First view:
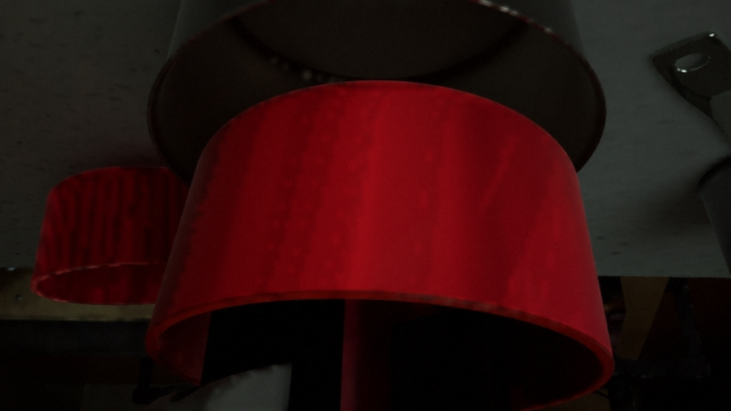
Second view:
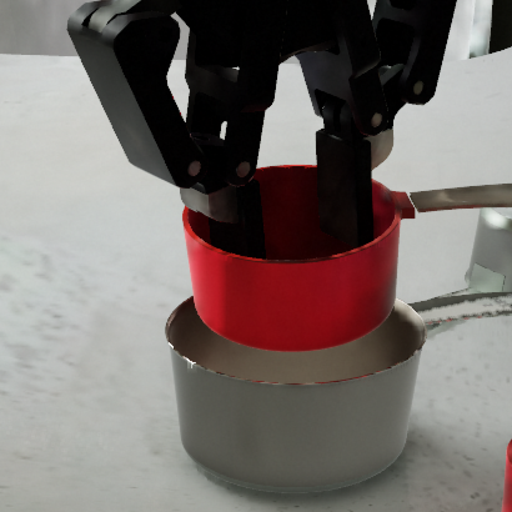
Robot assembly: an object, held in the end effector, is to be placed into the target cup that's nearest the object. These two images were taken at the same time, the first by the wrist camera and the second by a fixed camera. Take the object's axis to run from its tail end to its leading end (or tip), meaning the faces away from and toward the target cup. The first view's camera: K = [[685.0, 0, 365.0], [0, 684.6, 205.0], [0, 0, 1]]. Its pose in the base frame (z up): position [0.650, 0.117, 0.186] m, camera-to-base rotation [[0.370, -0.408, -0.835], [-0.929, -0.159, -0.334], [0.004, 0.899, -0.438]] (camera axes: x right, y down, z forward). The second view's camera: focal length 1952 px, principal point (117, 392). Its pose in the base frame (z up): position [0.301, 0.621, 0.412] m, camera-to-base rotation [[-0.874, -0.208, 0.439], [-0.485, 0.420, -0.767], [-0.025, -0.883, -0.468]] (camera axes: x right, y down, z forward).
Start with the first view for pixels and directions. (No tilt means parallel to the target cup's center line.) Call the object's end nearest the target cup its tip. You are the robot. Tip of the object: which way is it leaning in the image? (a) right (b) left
a
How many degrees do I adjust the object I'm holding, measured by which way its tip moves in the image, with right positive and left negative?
-3°
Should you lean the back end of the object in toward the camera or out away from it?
away
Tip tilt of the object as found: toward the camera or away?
As found, the tip is tilted 2° away from the camera.
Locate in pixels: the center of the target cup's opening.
(379, 149)
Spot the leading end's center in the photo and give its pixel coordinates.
(385, 183)
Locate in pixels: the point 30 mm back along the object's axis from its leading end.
(378, 338)
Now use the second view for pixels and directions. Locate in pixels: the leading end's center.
(294, 306)
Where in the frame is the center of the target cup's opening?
(295, 327)
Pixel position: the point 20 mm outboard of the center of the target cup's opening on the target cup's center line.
(296, 274)
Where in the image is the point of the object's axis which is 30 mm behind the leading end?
(293, 227)
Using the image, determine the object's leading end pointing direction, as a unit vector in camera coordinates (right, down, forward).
[0.07, 0.85, 0.52]
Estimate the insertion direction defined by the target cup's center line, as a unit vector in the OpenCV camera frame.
[0.03, 0.88, 0.47]
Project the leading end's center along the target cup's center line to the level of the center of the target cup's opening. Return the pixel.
(294, 326)
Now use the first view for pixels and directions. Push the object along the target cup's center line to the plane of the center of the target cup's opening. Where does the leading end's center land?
(385, 148)
